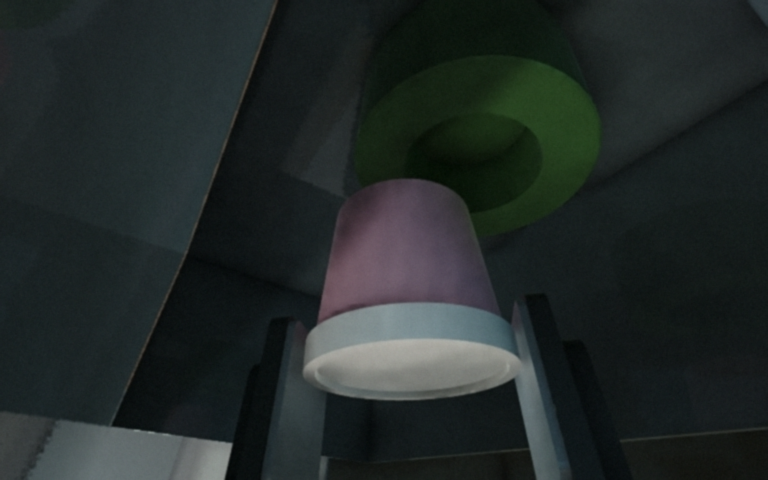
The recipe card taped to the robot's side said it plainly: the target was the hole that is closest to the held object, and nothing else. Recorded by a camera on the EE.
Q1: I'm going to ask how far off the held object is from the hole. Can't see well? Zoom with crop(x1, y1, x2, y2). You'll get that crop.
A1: crop(150, 10, 620, 480)
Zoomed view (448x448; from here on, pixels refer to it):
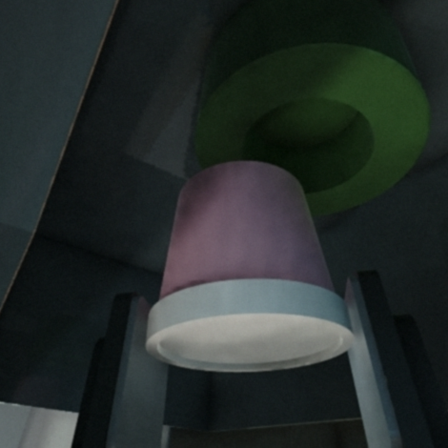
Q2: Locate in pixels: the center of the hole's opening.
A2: (305, 152)
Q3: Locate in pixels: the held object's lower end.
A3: (240, 204)
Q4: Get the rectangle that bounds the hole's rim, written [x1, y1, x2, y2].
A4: [242, 98, 374, 193]
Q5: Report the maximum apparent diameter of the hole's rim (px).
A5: 134
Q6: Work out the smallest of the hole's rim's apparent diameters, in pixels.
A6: 94
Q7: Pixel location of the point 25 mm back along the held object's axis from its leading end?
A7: (244, 267)
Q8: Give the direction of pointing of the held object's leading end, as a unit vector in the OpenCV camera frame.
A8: [-0.02, -0.82, 0.57]
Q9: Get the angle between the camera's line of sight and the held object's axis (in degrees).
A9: 53
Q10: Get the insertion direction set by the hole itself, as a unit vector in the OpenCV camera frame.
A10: [0.07, -0.81, 0.58]
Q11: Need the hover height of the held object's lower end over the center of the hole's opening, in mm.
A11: 26.9
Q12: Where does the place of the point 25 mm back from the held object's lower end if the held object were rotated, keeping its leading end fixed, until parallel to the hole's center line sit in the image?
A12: (237, 267)
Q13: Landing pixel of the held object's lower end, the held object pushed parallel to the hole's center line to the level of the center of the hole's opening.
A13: (243, 150)
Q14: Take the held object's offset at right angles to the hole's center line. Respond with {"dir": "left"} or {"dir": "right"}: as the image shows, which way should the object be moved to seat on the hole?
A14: {"dir": "right"}
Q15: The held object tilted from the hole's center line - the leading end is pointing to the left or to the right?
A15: left
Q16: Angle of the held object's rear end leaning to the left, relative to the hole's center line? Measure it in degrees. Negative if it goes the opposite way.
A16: -5
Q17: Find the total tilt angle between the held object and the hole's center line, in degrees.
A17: 5
